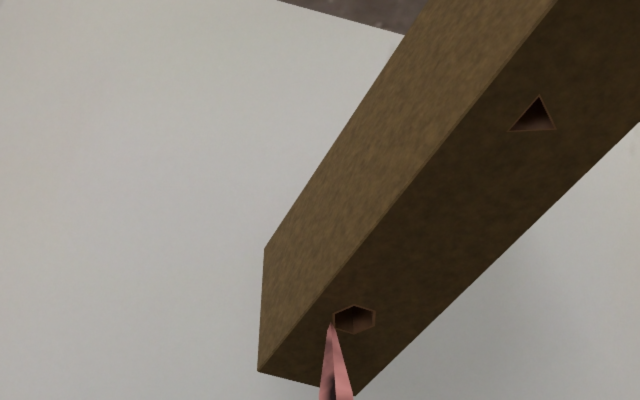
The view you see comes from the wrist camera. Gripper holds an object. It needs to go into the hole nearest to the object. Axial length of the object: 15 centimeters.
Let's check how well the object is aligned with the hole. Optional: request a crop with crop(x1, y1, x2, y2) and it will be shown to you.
crop(290, 230, 460, 400)
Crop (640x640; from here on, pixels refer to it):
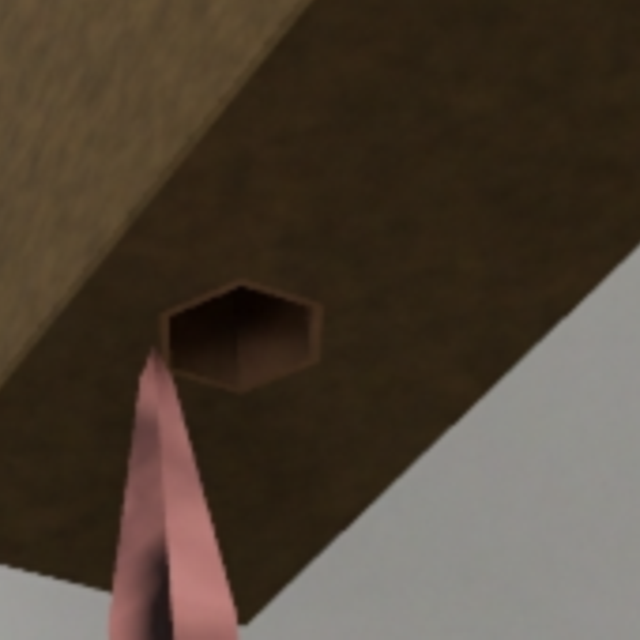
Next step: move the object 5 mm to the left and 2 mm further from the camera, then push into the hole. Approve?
Not yet. That move goes the wrong way. Tilt the object's tail end 8° further from the camera, pivoting on its leading end. Shift the object 5 mm to the right and 2 mm further from the camera. Then push it straight in.
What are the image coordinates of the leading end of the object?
(153,344)
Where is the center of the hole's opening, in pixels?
(240,337)
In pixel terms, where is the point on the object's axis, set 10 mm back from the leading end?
(163,484)
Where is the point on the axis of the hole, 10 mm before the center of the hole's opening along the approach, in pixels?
(251,490)
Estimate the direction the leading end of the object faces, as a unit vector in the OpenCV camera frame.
[-0.04, -0.58, 0.82]
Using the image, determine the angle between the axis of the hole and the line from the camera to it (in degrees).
54°
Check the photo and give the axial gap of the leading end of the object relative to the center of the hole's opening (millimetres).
2 mm
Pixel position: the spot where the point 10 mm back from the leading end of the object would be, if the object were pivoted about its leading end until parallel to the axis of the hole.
(159,500)
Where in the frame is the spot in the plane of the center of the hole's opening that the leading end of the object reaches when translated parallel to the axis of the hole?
(152,318)
